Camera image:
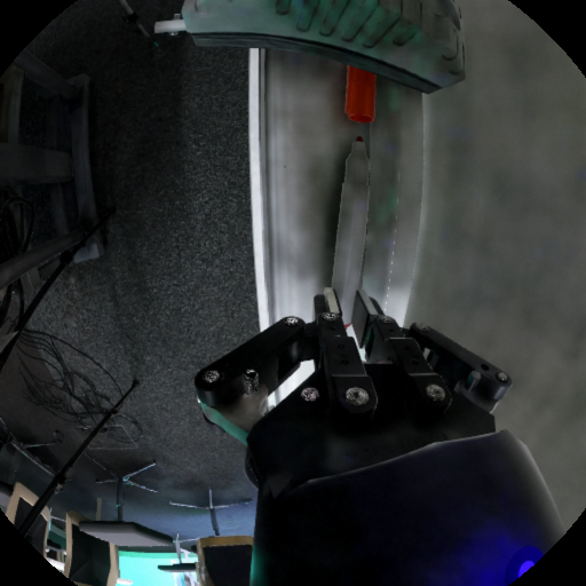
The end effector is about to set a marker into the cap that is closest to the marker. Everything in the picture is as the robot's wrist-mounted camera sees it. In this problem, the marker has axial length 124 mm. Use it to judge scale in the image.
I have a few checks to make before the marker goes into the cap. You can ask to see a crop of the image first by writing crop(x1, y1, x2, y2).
crop(290, 90, 410, 210)
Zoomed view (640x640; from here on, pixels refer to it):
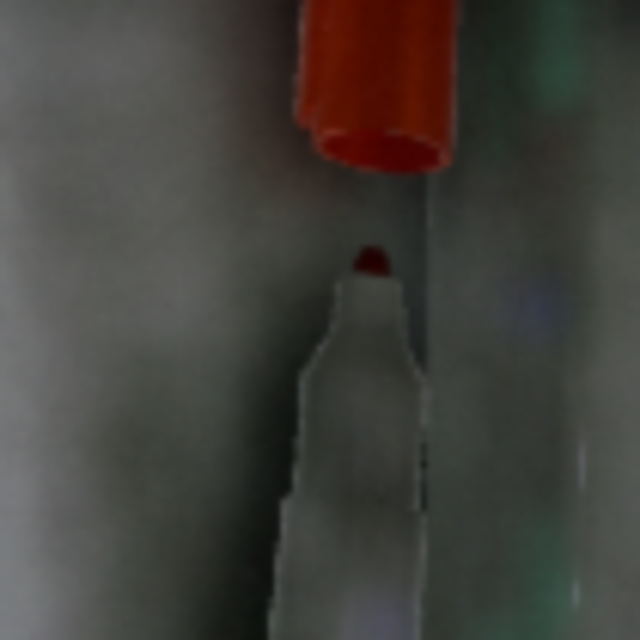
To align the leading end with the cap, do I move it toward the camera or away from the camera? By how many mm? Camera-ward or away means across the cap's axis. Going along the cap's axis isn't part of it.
Hard to tell from this view: somewhere between 5.0 mm toward and 5.0 mm away. I'd look again from closer, or from another side.
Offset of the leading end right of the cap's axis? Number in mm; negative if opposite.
-0.3
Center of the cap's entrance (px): x=382, y=151
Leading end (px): x=372, y=247
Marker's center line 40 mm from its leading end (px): x=347, y=593
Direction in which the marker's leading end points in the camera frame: [0.06, -0.93, -0.37]
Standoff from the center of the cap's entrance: 12.6 mm
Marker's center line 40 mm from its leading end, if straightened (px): x=339, y=592
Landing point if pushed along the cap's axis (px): x=380, y=145
